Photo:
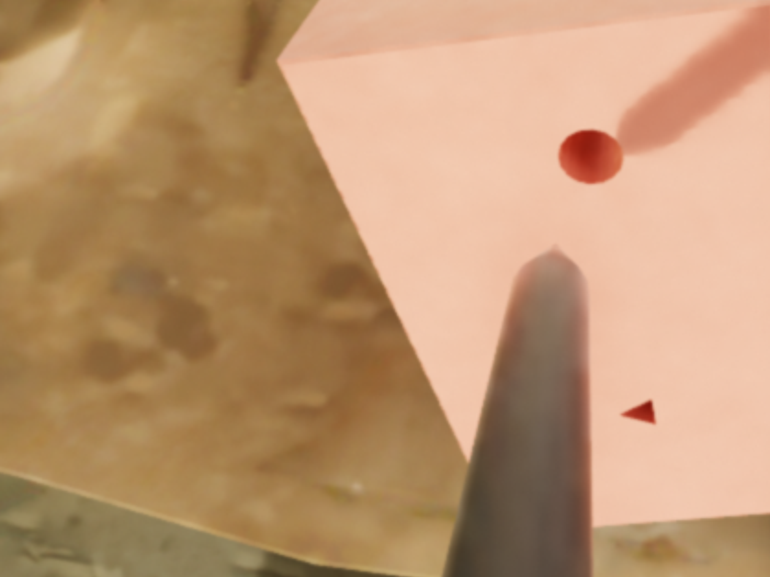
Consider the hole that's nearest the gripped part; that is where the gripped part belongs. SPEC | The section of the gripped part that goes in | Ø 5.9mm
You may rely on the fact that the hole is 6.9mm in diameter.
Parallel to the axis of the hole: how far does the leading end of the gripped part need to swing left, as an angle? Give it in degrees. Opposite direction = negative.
-1

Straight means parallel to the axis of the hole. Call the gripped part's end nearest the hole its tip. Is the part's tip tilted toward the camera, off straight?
No.

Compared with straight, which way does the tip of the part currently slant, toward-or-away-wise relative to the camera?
Away from the camera

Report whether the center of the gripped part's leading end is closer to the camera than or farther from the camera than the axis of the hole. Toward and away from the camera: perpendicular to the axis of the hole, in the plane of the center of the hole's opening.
Closer

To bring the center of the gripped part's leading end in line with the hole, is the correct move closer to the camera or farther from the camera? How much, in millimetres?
0.8 mm farther
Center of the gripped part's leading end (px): (555,243)
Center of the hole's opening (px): (590,157)
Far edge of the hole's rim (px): (588,184)
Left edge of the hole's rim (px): (557,154)
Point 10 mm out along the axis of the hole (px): (587,215)
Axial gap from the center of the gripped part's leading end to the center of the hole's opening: 15.5 mm
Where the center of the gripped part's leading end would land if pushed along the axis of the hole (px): (565,148)
